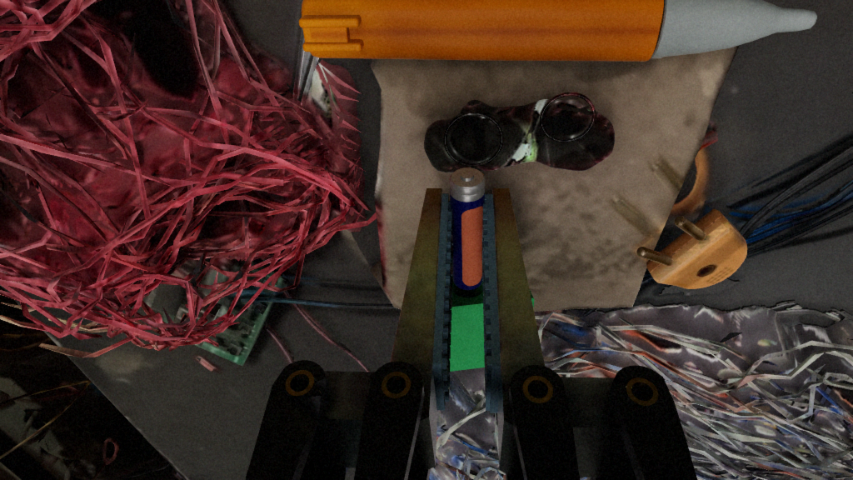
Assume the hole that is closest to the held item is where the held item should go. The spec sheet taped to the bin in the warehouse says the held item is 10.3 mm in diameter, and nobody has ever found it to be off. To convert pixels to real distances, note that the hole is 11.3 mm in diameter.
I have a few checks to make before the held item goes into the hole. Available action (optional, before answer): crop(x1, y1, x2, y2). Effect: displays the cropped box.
crop(380, 150, 550, 320)
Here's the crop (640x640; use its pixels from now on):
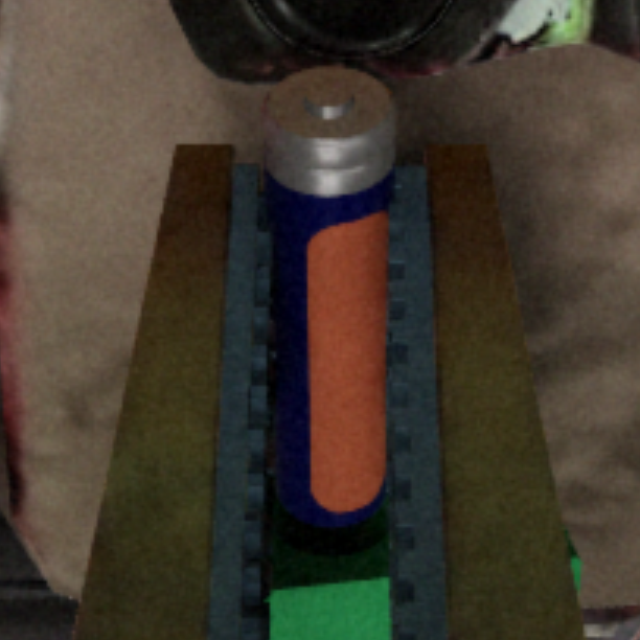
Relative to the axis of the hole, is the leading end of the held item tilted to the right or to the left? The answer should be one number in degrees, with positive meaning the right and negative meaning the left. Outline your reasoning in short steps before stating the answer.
Leading end at (331, 489)
30 mm back along its center line: (329, 237)
If it were straight, that would be at (339, 203)
The difference has a component of 8.3 px to the left
At about 12.27 px/mm, that's 8.3 / 12.27 = 0.7 mm
Its back end leans asin(0.7 / 30) = 1° that way, so its leading end points to the right
=> 1
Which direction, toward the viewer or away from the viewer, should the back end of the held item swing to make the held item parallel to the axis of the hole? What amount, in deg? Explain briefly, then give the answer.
Leading end at (331, 489)
30 mm back along its center line: (329, 237)
If it were straight, that would be at (339, 203)
The difference has a component of 30.1 px toward the viewer
At about 6.23 px/mm, that's 30.1 / 6.23 = 4.8 mm
Its back end leans asin(4.8 / 30) = 9° that way, so its leading end points away from the viewer
=> 9° away
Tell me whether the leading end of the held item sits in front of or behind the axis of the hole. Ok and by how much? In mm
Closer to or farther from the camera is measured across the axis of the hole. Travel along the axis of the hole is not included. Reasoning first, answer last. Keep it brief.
Leading end at (331, 489), hole at (330, 517)
Gap along the axis ≈ 5.0 mm
Pushed straight in, it lands at (330, 531)
Its miss has a component of 13.8 px toward the viewer
Scale that way ≈ 6.84 px/mm
Offset = 13.8 / 6.84 = 2.0 mm
=> 2.0 mm in front
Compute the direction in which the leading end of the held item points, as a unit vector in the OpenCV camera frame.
[0.06, 0.73, 0.68]
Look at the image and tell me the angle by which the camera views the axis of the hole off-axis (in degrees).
51
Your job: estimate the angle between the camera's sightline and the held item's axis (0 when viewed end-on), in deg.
42
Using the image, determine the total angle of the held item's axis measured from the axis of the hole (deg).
9
